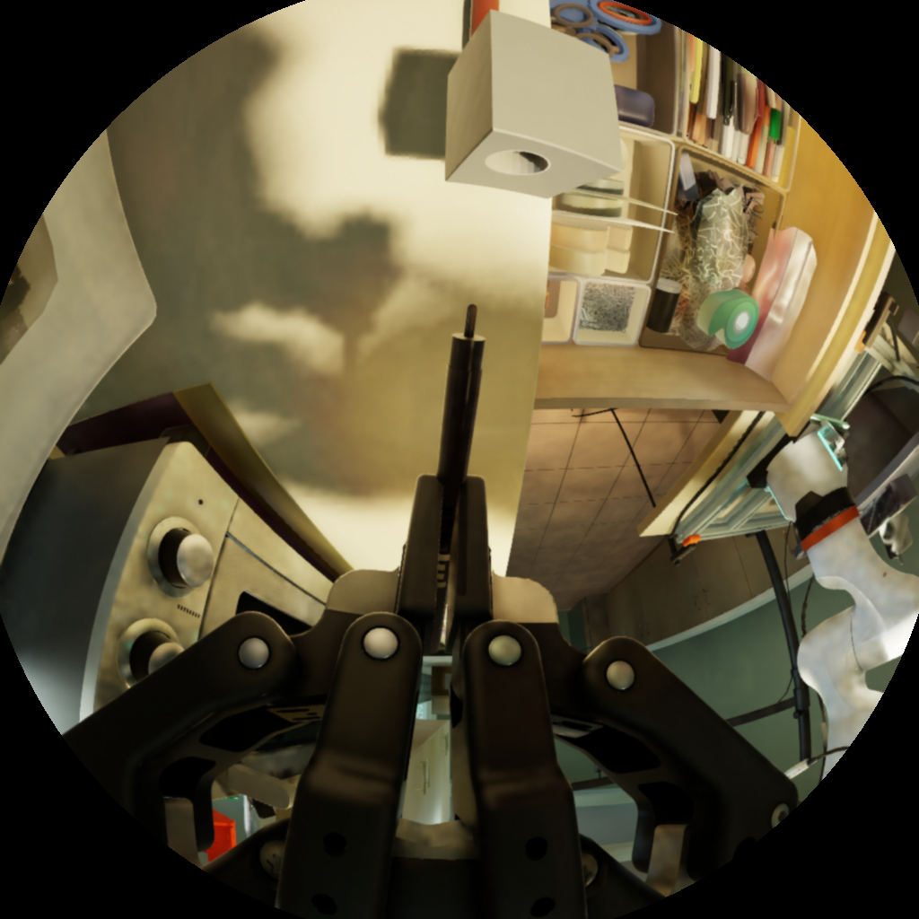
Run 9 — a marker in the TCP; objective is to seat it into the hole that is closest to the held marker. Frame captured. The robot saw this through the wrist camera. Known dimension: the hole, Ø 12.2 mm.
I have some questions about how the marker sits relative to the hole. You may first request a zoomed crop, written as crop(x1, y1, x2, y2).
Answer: crop(250, 90, 670, 510)
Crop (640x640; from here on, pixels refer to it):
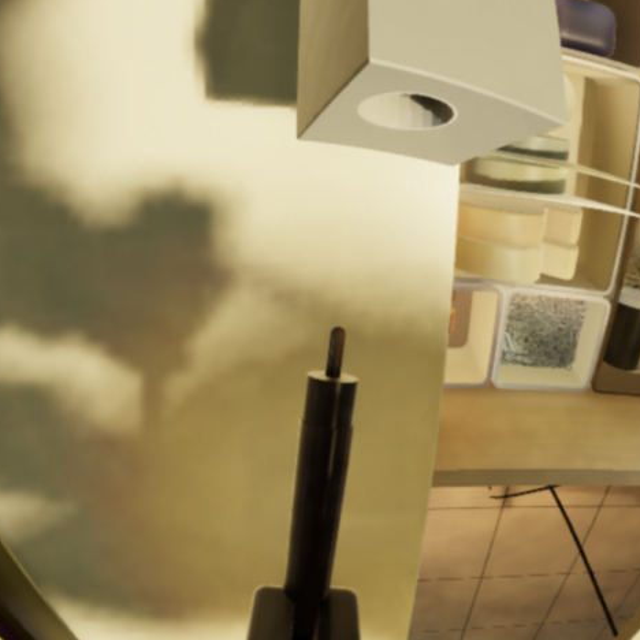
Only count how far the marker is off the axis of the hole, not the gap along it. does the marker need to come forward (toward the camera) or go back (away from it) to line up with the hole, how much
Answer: back, 4.9 mm
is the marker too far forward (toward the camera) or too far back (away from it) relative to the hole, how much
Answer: too far forward, 4.9 mm
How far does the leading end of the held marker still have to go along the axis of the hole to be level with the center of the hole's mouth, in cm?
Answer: 3.13 cm
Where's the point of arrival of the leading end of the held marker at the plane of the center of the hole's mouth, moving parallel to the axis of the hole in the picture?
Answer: (342, 95)
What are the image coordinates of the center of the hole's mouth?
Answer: (407, 112)
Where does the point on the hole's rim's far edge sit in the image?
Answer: (405, 128)
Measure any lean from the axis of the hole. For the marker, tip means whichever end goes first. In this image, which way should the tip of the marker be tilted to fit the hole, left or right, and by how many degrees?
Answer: Left, 6 degrees
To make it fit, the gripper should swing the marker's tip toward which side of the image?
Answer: Left
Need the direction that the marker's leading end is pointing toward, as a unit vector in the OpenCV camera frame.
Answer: [0.11, -0.84, -0.53]
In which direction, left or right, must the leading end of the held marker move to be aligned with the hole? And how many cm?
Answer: Right, 0.81 cm
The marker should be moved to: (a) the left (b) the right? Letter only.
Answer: b
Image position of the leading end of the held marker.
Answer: (339, 326)
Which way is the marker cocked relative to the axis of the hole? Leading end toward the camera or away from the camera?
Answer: Toward
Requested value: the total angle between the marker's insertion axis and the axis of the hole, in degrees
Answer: 8°
